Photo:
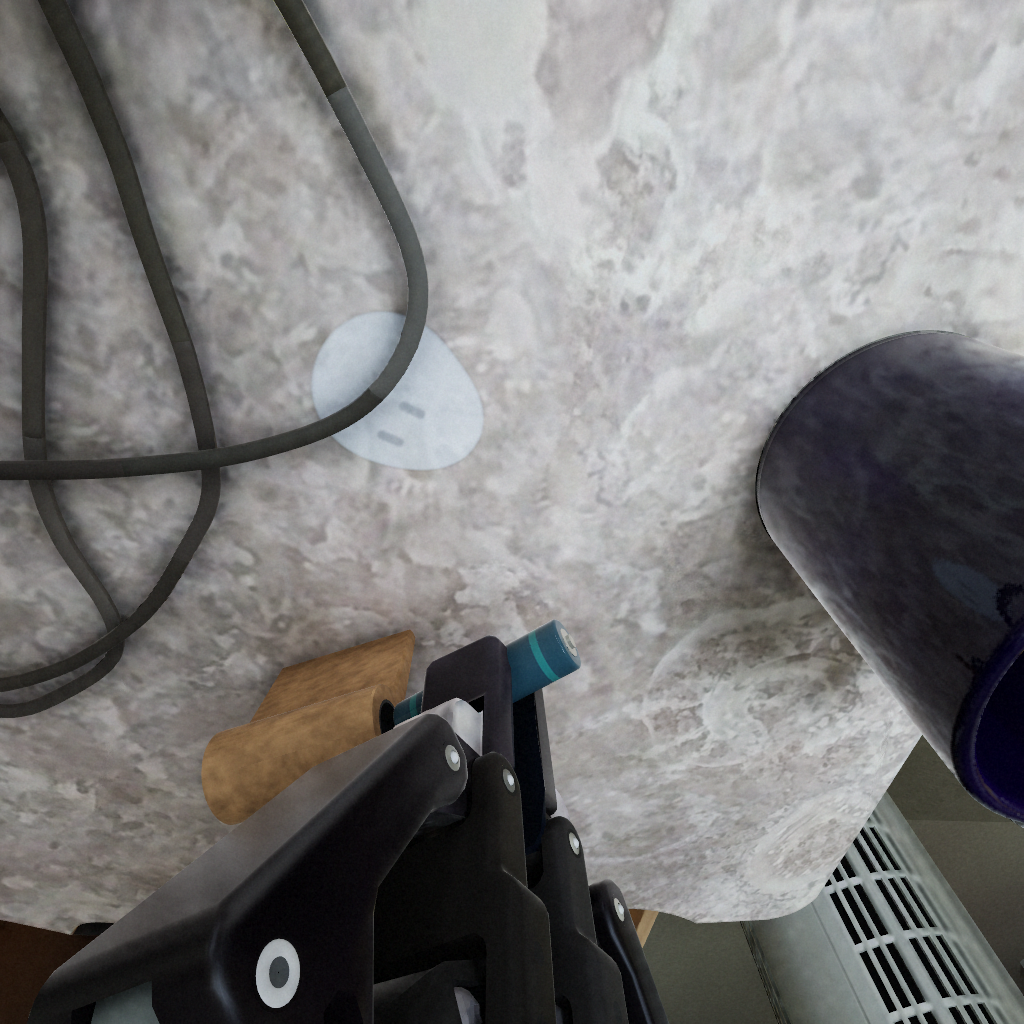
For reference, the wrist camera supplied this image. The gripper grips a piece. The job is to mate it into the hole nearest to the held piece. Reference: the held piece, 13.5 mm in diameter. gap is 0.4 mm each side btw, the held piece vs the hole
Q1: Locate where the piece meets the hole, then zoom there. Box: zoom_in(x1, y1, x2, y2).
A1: zoom_in(380, 580, 630, 830)
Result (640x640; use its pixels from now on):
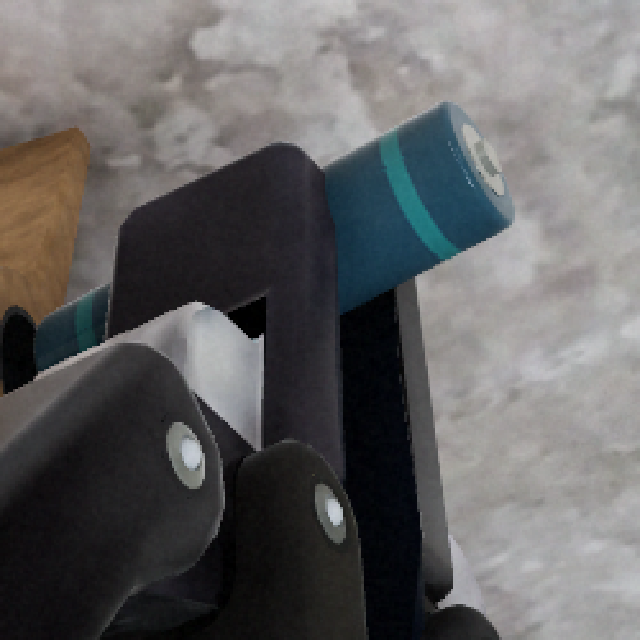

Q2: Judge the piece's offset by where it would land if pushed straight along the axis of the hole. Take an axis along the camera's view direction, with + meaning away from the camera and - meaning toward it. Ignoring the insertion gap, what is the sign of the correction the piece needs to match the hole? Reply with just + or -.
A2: +

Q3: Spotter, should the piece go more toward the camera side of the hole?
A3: No

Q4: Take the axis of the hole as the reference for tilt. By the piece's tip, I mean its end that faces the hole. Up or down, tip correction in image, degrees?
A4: Up 10°

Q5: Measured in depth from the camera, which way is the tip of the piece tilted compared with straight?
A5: Away from the camera

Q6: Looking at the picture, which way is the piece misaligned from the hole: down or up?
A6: Down

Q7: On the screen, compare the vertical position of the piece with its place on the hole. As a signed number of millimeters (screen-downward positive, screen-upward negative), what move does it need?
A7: -0.8 mm

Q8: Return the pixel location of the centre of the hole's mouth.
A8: [29, 382]

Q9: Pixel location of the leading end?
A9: [69, 379]

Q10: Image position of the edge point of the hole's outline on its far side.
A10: [52, 375]

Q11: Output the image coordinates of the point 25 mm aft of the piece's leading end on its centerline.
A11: [272, 271]

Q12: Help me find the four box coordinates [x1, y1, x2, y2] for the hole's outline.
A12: [1, 313, 57, 453]

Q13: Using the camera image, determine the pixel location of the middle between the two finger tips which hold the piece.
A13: [268, 242]

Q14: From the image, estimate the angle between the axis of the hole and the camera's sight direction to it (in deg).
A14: 70

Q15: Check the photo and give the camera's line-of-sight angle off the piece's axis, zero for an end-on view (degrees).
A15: 62

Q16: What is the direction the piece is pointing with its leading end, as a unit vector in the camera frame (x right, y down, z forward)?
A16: [-0.84, 0.50, 0.20]

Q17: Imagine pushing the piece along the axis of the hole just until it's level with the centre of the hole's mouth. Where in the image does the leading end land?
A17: [22, 392]
